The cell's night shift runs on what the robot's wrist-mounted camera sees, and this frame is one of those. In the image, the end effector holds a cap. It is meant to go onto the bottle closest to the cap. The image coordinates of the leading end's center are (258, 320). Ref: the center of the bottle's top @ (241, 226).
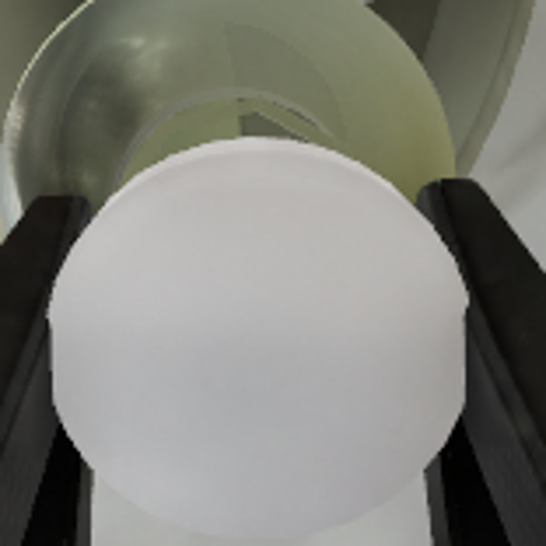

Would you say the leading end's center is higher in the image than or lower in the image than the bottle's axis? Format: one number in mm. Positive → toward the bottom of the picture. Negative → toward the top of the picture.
6.1
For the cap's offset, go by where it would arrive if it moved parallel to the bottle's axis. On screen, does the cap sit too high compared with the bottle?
No
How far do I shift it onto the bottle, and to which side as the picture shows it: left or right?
0.7 mm to the left
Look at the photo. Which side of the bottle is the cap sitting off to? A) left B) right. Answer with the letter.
B
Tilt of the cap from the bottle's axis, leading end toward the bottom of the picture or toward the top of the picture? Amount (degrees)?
4 degrees up
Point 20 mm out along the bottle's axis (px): (251, 253)
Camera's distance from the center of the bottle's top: 10.9 cm
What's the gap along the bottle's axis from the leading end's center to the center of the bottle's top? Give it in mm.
Can't tell exactly when looking along the axis: probably 7 to 19 mm. A look from the side would settle it.
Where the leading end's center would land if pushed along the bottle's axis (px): (248, 287)
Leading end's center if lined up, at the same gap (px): (249, 248)
